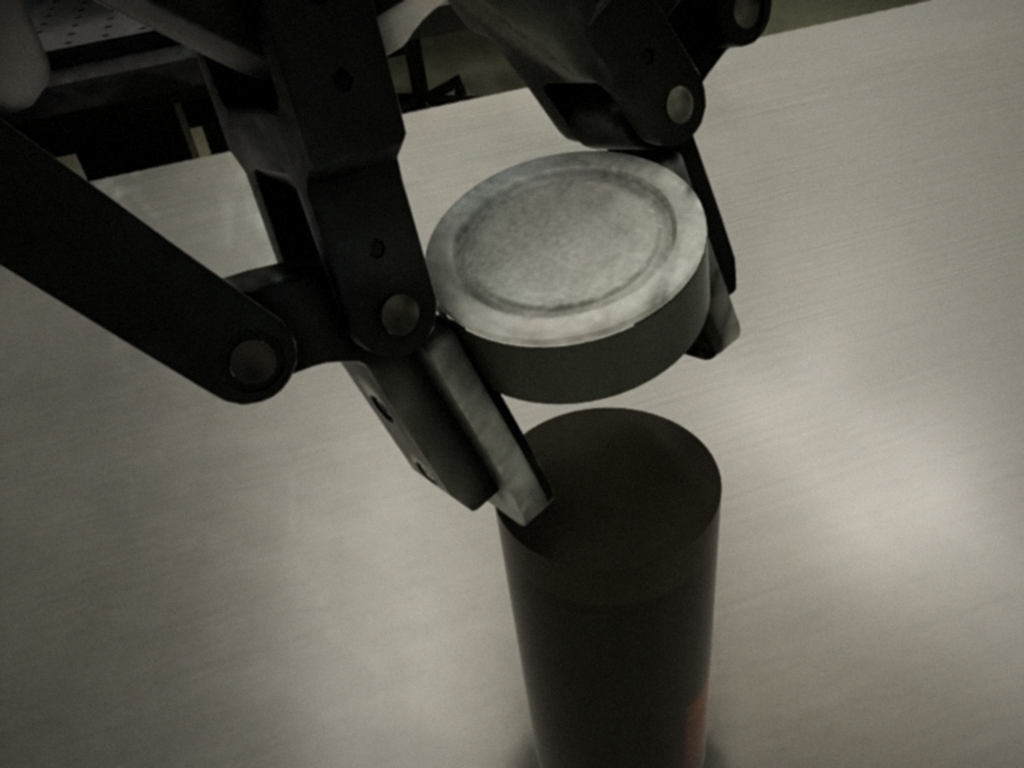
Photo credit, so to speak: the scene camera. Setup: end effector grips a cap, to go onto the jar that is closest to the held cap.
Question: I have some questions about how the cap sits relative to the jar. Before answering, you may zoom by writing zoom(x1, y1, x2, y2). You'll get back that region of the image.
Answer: zoom(280, 190, 800, 710)
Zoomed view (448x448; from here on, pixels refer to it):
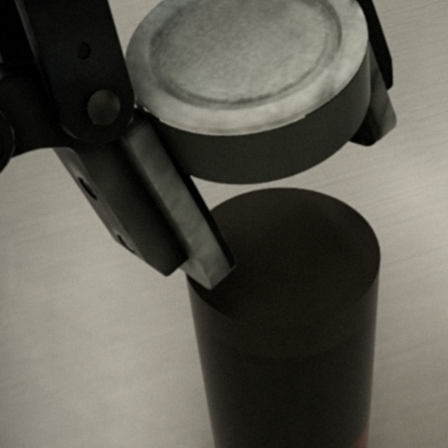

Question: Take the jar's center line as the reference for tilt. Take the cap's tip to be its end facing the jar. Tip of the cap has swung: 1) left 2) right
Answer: 2

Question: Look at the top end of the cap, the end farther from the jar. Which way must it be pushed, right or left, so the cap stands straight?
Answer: Right

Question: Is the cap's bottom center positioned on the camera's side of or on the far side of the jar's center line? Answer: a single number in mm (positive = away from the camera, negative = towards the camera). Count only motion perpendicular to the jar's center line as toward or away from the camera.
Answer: 1.8

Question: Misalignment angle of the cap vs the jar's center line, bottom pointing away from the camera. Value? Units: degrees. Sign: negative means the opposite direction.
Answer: 11

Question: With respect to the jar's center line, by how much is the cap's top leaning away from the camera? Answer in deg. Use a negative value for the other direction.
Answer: -11
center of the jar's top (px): (279, 250)
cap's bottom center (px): (253, 95)
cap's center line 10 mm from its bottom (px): (245, 53)
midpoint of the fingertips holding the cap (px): (285, 201)
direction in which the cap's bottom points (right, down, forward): [0.20, 0.64, 0.74]
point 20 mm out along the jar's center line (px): (275, 175)
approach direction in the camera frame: [0.11, 0.78, 0.61]
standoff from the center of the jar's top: 37.0 mm
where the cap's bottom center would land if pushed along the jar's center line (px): (264, 244)
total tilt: 12°
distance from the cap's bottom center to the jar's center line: 3.6 mm
